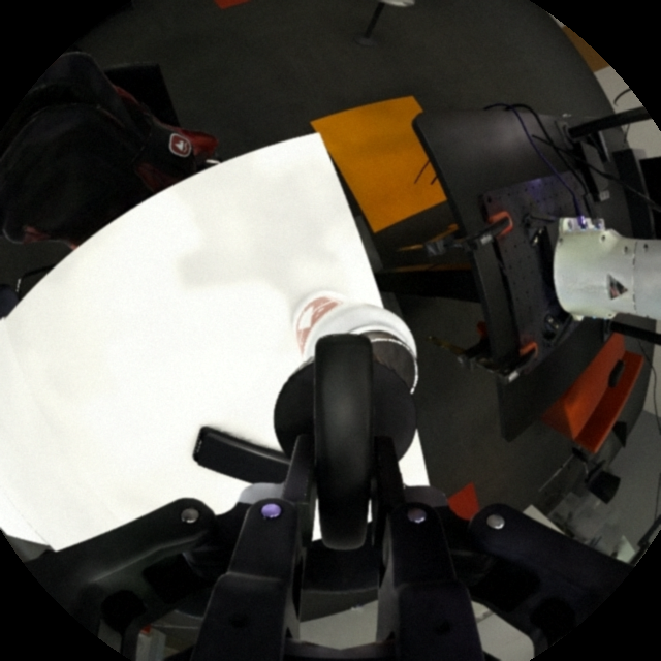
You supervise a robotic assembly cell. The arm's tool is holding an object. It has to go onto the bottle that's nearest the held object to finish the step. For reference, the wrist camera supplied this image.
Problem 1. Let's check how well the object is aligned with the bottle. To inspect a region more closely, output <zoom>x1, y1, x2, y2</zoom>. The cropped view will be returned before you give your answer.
<zoom>190, 290, 520, 620</zoom>
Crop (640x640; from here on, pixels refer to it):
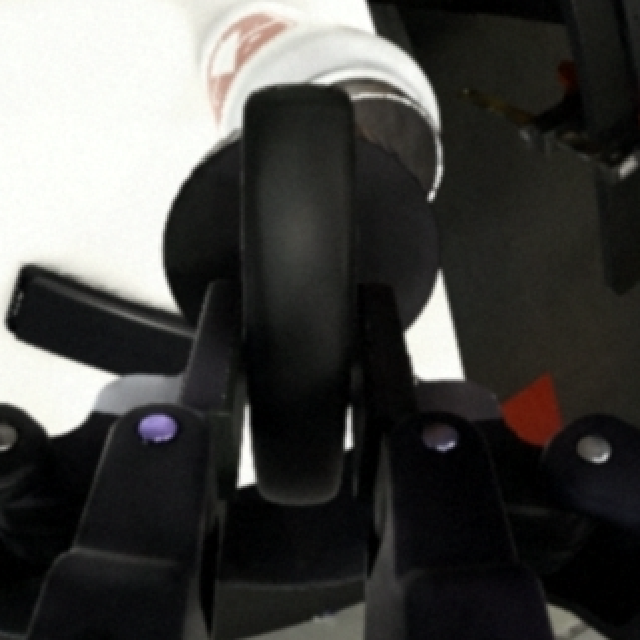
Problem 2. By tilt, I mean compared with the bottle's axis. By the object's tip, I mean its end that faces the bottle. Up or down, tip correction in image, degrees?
Up 5°
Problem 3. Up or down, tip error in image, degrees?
Down 5°
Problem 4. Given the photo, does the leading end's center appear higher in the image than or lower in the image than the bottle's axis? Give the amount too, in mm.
lower, 2.9 mm
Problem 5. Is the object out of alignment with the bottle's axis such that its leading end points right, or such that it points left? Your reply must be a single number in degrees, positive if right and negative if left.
+14
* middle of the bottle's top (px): (369, 175)
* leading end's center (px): (302, 229)
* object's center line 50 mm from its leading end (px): (299, 331)
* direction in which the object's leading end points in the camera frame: [0.06, -0.12, 0.99]
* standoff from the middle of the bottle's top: 26.9 mm
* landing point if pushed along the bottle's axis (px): (283, 190)
